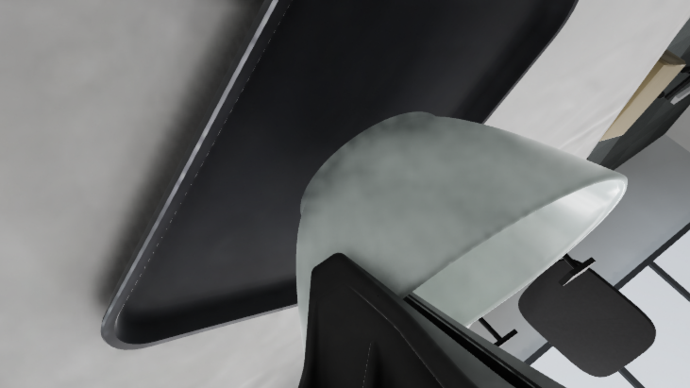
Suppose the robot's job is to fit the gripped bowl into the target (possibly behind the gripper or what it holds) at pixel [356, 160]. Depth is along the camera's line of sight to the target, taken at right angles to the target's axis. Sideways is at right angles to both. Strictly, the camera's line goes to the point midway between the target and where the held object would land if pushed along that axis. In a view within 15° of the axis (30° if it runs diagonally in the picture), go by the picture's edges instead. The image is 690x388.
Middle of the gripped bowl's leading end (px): (373, 174)
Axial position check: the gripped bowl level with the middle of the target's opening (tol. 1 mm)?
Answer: No
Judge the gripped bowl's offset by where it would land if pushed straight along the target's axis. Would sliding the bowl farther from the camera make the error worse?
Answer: No
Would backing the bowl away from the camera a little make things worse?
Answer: No
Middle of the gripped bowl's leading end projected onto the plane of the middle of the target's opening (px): (352, 152)
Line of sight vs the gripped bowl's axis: 64°
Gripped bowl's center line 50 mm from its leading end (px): (453, 284)
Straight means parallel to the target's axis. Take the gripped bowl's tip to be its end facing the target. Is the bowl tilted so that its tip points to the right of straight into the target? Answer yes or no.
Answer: yes
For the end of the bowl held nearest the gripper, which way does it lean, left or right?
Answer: left
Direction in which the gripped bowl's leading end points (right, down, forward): [-0.50, -0.75, 0.43]
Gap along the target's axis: 1.28 cm
